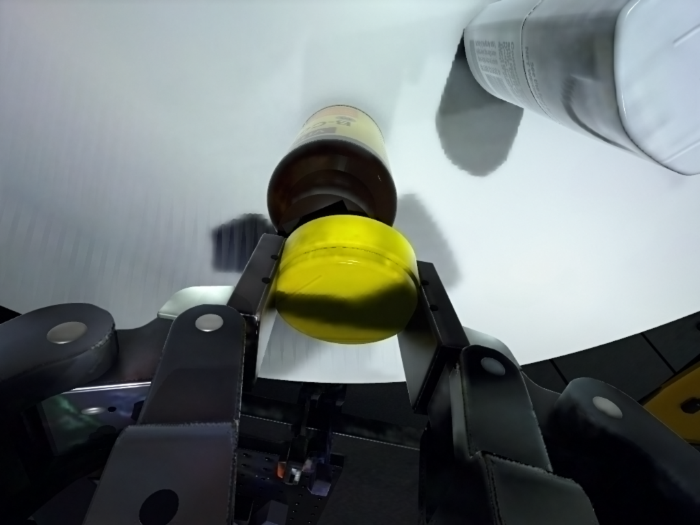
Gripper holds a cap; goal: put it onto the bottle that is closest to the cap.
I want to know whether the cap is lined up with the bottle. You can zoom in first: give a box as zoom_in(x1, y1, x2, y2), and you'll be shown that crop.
zoom_in(180, 150, 440, 410)
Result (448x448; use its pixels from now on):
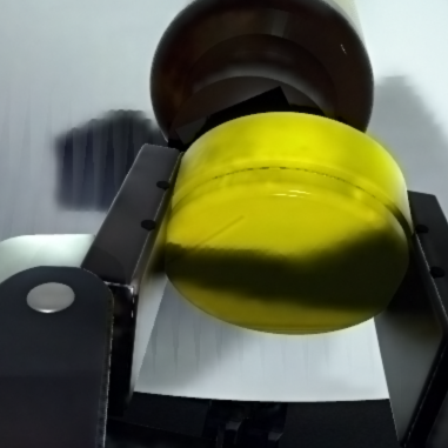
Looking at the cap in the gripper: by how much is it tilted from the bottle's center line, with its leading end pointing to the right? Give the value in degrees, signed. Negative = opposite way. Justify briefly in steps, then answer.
Leading end at (290, 202)
10 mm back along its center line: (285, 248)
If it were straight, that would be at (288, 238)
The difference has a component of 1.4 px to the left
At about 6.3 px/mm, that's 1.4 / 6.3 = 0.2 mm
Its tail end leans asin(0.2 / 10) = 1° that way, so its leading end points to the right
=> 1
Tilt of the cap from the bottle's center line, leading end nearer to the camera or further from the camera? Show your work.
If it were straight, the cap would be seen about 34° from end-on
It's seen about 48° from end-on
Its tail end leans 48 - 34 = 14° further from the camera, so its leading end points nearer to the camera
=> Nearer
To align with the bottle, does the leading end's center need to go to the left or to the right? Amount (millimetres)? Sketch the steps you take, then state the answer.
Leading end at (290, 202), bottle at (252, 156)
Gap along the axis ≈ 10.2 mm
Pushed straight on, it lands at (291, 171)
Its miss has a component of 40.3 px to the right
Scale that way ≈ 5.41 px/mm
Offset = 40.3 / 5.41 = 7.4 mm
=> Left, 7.4 mm
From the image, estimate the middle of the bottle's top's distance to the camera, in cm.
10.7 cm
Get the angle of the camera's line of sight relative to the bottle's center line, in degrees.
30°
